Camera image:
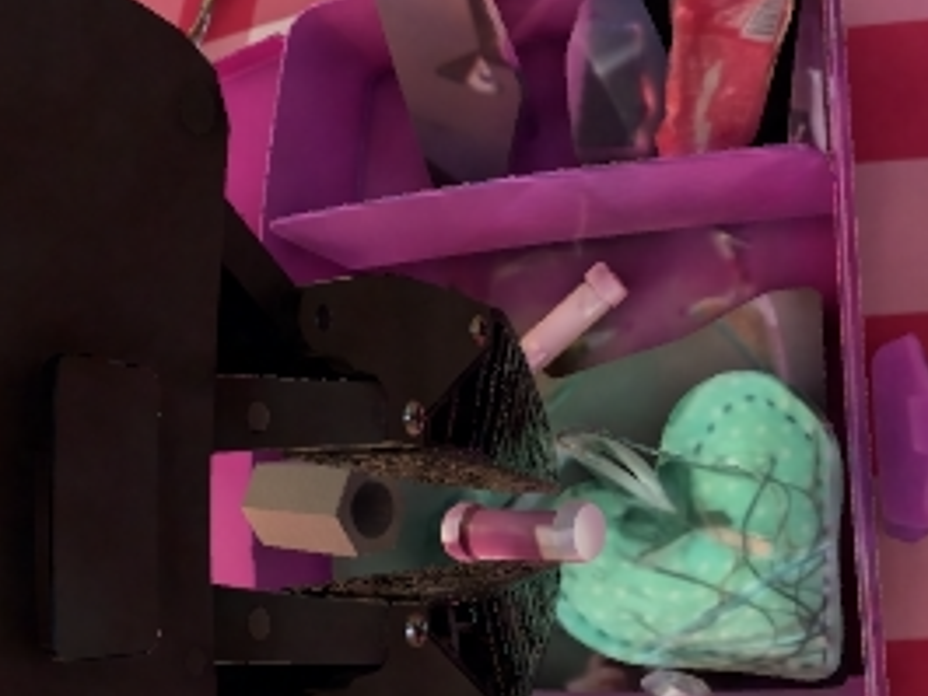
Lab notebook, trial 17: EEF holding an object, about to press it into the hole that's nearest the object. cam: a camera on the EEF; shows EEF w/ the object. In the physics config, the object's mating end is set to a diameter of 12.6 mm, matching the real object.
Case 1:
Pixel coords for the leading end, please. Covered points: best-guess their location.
(459, 531)
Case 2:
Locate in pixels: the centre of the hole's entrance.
(372, 509)
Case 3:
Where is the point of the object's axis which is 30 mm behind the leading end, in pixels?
(568, 538)
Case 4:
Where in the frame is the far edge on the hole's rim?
(393, 511)
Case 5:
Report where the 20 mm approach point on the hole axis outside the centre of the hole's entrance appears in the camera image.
(429, 513)
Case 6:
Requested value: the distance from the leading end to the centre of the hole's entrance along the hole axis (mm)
31.8 mm
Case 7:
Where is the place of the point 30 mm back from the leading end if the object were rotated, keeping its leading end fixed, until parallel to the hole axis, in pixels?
(567, 539)
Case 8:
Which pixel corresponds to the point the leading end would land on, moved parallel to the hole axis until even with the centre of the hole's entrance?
(366, 523)
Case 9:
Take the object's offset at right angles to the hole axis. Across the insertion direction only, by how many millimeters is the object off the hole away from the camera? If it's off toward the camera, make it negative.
-1.9 mm
